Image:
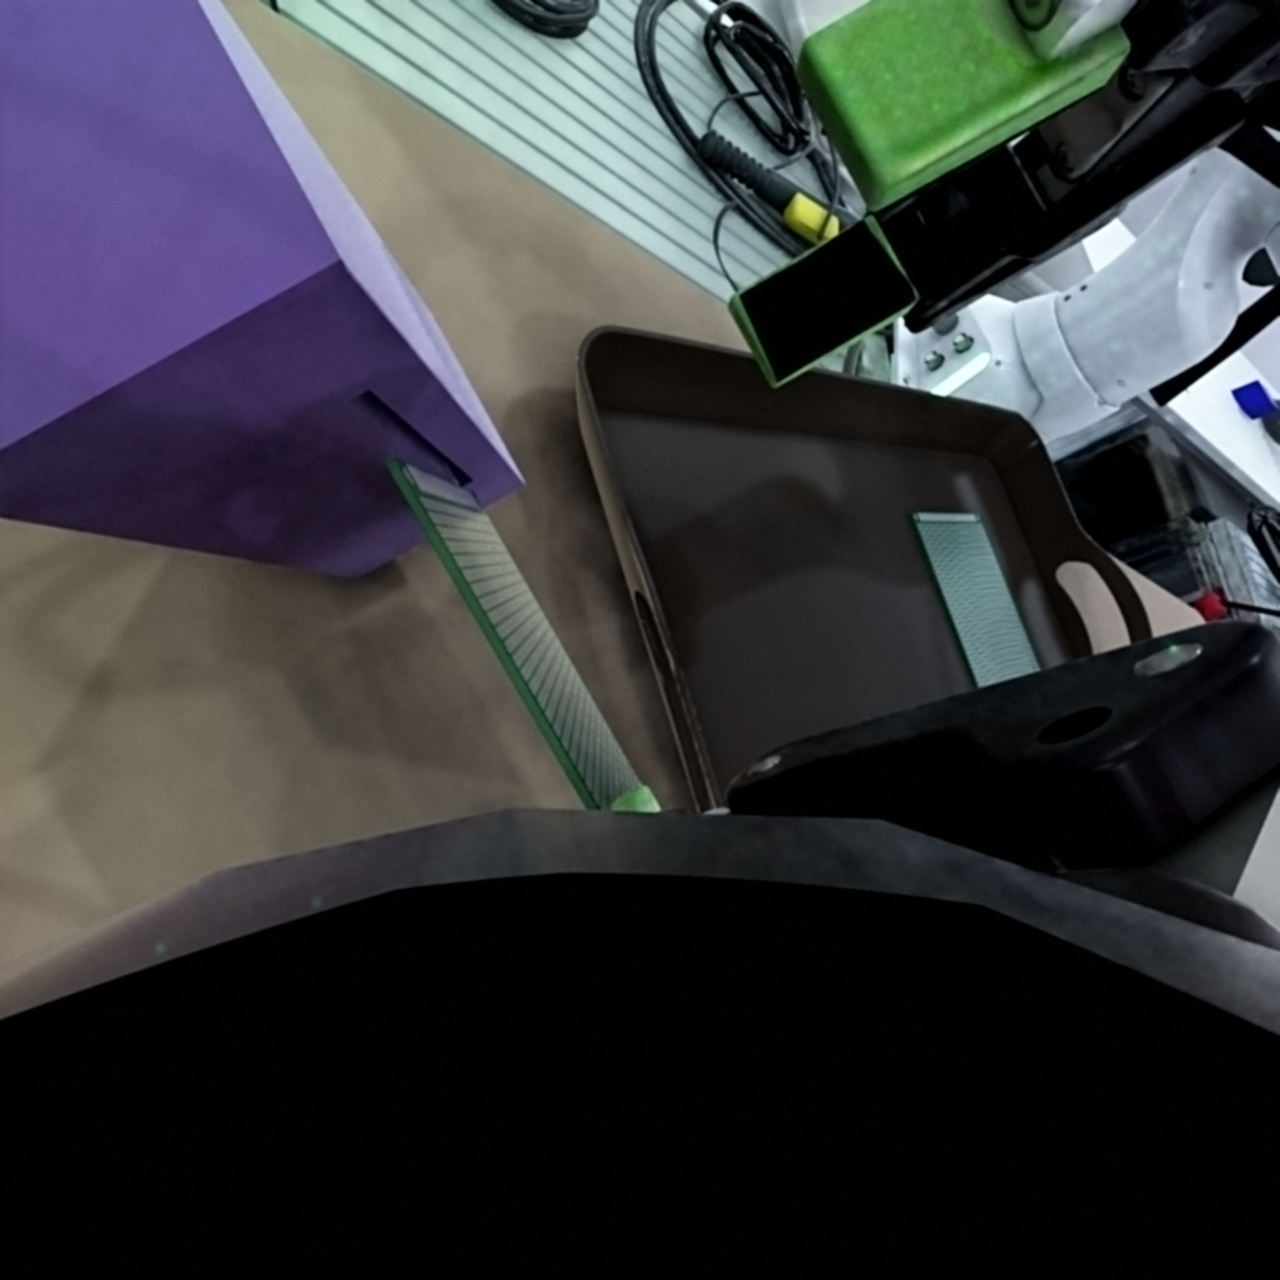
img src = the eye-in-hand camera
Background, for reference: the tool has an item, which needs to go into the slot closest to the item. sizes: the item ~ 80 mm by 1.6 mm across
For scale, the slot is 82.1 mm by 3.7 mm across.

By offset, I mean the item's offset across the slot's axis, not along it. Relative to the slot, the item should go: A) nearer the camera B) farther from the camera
B
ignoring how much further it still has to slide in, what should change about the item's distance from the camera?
make it farther
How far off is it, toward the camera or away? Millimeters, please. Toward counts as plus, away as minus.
+6.1 mm
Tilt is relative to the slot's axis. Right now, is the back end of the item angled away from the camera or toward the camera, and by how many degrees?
Away from the camera, 6 degrees
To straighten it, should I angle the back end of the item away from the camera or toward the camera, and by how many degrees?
Toward the camera, 6 degrees
